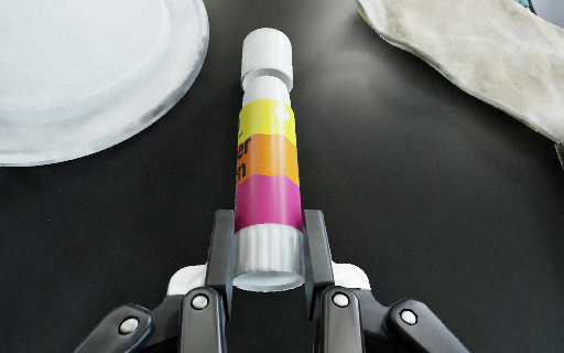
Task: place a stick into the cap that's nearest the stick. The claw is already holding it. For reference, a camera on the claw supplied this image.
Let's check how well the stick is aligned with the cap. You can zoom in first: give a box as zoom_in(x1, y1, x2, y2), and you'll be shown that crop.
zoom_in(110, 0, 380, 270)
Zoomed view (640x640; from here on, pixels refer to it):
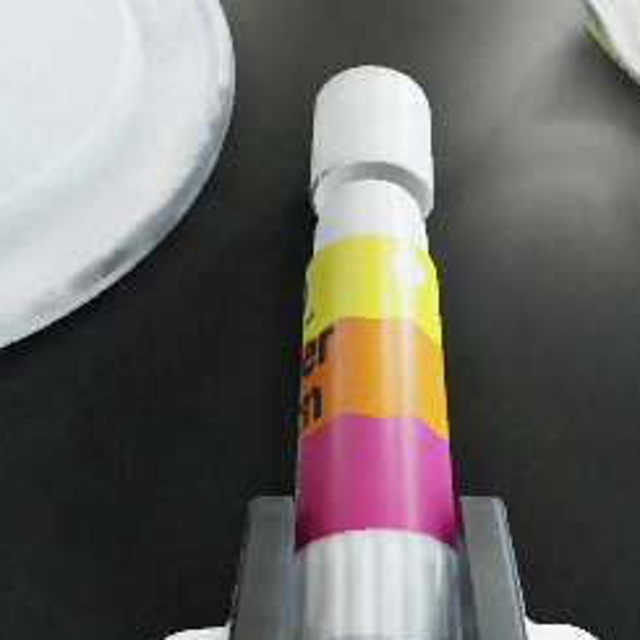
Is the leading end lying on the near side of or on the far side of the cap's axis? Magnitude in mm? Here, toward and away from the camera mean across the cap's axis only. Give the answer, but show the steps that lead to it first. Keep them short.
Leading end at [370, 217], cap at [371, 201]
Gap along the axis ≈ 7.1 mm
Pushed straight in, it lands at [370, 194]
Its miss has a component of 6.6 px to the near side
Scale that way ≈ 2.74 px/mm
Offset = 6.6 / 2.74 = 2.4 mm
So: 2.4 mm to the near side
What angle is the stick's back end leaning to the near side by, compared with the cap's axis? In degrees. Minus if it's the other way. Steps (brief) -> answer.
If it were straight, the stick would be seen about 51° from end-on
It's seen about 42° from end-on
Its back end leans 51 - 42 = 9° to the near side, so its leading end points to the far side
So: +9
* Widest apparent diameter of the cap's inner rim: 114 px
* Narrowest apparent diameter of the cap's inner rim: 76 px
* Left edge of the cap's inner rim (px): [314, 200]
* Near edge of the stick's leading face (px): [370, 178]
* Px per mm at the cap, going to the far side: 2.7
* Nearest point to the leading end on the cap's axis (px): [371, 224]
